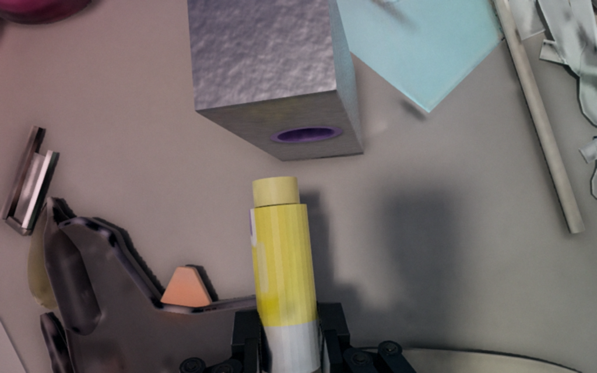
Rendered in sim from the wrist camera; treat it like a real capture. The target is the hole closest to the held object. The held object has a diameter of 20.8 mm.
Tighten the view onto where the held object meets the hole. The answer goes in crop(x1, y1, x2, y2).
crop(80, 10, 440, 370)
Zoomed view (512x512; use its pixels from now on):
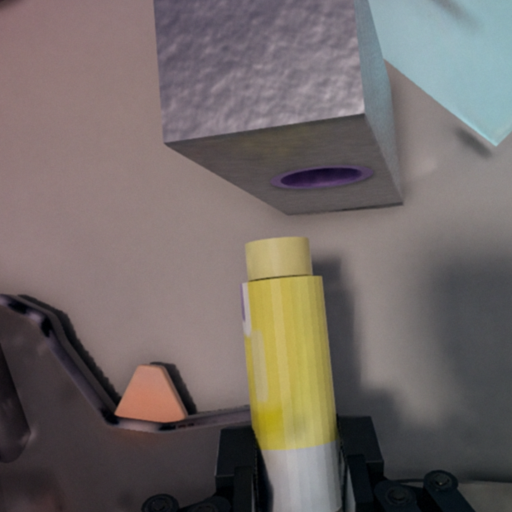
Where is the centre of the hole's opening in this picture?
(321, 177)
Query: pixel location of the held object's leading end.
(276, 241)
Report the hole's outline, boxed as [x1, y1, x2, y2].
[280, 167, 363, 186]
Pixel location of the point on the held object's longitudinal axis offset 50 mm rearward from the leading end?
(296, 443)
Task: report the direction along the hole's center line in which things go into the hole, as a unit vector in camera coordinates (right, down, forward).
[-0.09, -0.99, 0.10]
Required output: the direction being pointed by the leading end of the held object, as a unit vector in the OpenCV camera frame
[-0.10, -0.99, 0.10]
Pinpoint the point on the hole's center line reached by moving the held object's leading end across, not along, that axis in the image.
(327, 239)
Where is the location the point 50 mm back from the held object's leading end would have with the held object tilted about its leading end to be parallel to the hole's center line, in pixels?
(294, 443)
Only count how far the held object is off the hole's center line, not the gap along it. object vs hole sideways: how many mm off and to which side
12.9 mm, left
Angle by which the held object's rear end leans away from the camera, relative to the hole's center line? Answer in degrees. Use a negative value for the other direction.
-0.1
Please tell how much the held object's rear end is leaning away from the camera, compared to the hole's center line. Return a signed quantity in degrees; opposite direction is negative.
-0.1
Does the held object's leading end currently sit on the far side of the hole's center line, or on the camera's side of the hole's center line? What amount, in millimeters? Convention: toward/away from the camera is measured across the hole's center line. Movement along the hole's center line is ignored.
Camera's side, 4.0 mm
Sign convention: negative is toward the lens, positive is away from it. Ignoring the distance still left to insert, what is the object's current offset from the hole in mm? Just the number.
-4.0
